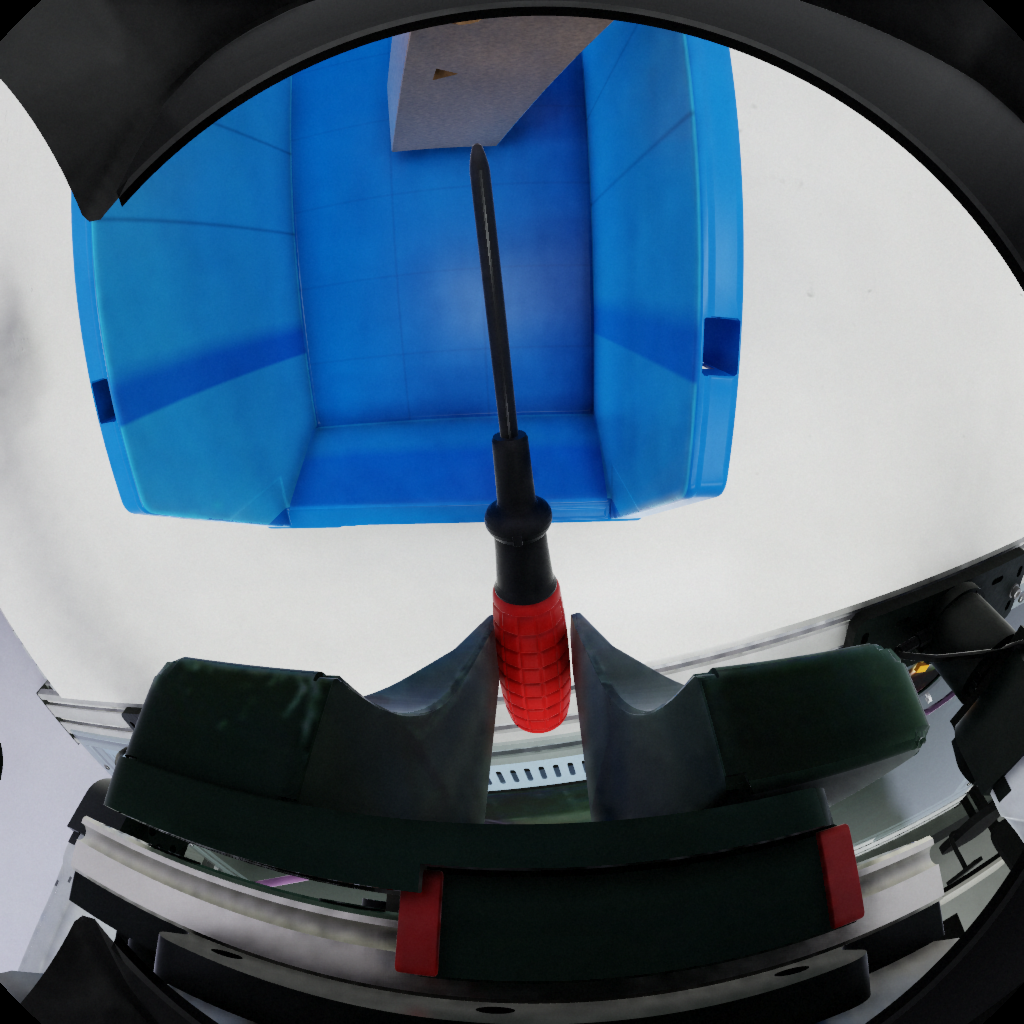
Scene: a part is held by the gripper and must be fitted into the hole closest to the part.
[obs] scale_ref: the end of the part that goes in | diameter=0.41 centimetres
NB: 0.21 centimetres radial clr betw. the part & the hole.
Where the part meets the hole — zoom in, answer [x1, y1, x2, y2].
[340, 0, 700, 360]
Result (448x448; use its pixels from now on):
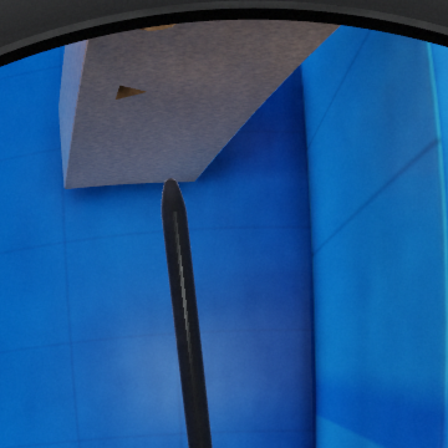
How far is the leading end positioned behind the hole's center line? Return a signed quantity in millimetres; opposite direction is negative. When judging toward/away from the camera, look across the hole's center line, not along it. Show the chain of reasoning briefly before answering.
Leading end at (170, 179), hole at (155, 18)
Gap along the axis ≈ 29.5 mm
Pushed straight in, it lands at (157, 36)
Its miss has a component of 18.3 px away from the viewer
Scale that way ≈ 2.81 px/mm
Offset = 18.3 / 2.81 = 6.5 mm
Answer: 6.5
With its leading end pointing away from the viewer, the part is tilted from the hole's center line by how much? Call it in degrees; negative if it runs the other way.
-3
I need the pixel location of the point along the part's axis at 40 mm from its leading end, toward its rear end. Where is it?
(196, 407)
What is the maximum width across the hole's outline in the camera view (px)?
53 px
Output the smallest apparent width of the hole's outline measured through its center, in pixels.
24 px
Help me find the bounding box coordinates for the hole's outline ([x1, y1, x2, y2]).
[128, 5, 181, 30]
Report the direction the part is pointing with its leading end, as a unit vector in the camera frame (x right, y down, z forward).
[-0.10, -0.87, -0.48]
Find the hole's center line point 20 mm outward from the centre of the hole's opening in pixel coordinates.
(163, 114)
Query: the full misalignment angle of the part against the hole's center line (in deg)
3°
